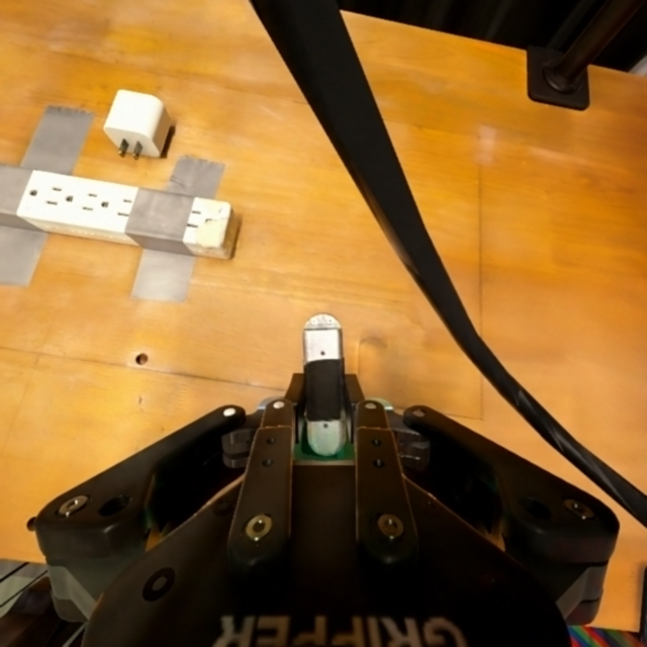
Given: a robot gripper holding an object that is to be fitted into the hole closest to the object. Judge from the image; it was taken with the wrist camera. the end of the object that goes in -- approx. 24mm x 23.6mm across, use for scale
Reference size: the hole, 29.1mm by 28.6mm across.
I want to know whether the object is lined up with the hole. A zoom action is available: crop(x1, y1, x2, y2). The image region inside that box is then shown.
crop(210, 310, 450, 550)
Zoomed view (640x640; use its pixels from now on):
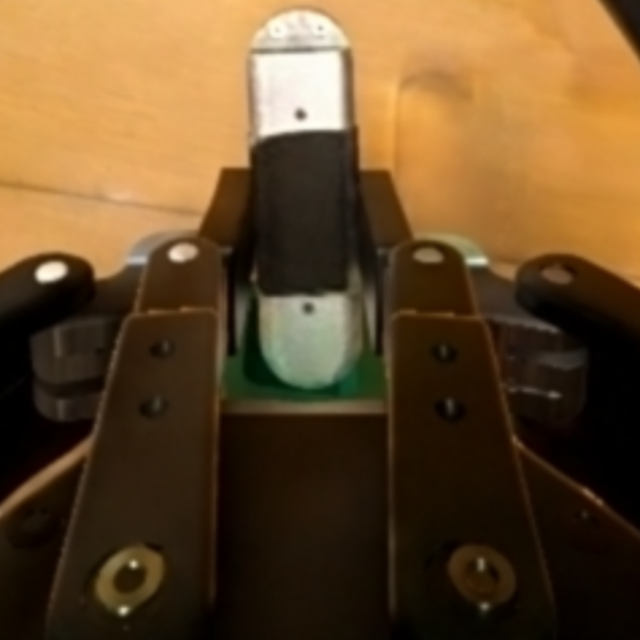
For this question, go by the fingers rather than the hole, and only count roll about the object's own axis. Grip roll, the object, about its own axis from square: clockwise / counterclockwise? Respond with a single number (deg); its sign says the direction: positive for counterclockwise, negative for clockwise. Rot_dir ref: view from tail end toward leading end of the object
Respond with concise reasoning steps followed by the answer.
Across its leading end, its midline runs from [289, 363] to [336, 361]
Square in the fingers, that would run from [289, 363] to [336, 361]
So it's rolled about 0°
So: 0
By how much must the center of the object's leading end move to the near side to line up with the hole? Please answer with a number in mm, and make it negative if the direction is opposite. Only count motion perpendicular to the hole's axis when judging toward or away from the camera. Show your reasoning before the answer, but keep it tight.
Leading end at [312, 362], hole at [300, 344]
Gap along the axis ≈ 3.7 mm
Pushed straight in, it lands at [310, 373]
Its miss has a component of 25.6 px to the near side
Scale that way ≈ 3.07 px/mm
Offset = 25.6 / 3.07 = 8.3 mm
So: -8.3
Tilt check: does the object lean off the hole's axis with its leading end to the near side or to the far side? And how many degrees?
11° to the near side
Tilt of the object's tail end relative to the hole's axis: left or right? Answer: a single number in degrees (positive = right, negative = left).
-14
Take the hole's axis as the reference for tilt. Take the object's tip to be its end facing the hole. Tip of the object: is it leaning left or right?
Right.
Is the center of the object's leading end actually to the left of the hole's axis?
no
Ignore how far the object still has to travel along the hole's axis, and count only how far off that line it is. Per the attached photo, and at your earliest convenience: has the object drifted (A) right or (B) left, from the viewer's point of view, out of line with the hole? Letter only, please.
A
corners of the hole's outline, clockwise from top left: [250, 296], [351, 311], [357, 399], [240, 382]
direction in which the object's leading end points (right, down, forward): [0.04, 0.99, 0.14]
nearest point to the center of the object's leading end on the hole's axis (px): [302, 333]
